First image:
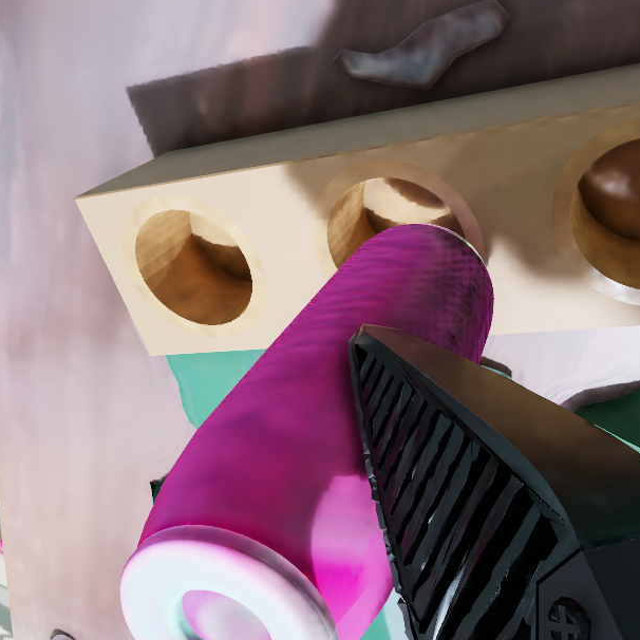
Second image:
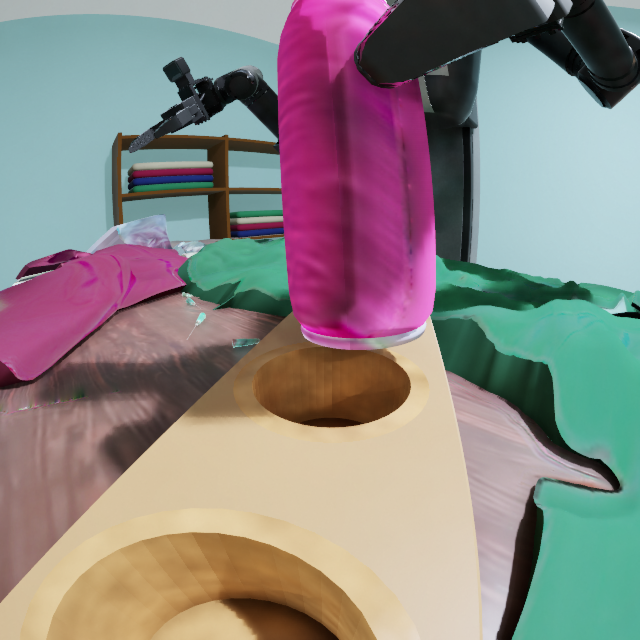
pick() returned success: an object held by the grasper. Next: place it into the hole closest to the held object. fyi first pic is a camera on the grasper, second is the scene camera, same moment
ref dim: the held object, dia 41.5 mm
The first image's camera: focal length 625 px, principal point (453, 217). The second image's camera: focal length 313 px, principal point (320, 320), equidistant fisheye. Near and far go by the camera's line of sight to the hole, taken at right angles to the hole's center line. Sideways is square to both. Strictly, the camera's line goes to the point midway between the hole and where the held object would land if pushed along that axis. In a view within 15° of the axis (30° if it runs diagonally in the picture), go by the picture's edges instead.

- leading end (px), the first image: (426, 283)
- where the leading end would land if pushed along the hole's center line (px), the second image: (362, 362)
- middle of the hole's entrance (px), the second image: (331, 378)
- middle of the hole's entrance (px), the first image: (395, 247)
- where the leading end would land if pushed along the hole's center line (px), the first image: (437, 264)
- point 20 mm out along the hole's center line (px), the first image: (371, 279)
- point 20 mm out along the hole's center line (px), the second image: (331, 309)
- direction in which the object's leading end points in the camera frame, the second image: [0.07, 0.96, 0.27]

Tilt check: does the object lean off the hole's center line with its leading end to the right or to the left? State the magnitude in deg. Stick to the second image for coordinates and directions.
right, 3°

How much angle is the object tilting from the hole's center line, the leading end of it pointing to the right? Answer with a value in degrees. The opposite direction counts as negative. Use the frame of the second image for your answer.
+3
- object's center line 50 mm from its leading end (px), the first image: (365, 387)

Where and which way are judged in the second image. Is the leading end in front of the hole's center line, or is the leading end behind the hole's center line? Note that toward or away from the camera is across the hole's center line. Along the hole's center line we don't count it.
behind

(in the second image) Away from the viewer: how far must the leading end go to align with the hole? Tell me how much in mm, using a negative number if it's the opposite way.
-10.4
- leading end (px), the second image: (363, 327)
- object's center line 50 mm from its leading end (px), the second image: (354, 154)

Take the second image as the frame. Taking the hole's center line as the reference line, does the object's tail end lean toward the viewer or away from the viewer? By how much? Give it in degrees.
away, 3°

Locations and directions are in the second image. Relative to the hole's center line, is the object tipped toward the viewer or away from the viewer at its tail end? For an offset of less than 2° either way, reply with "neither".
away

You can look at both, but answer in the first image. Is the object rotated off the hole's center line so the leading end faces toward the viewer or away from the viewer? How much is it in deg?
away, 5°
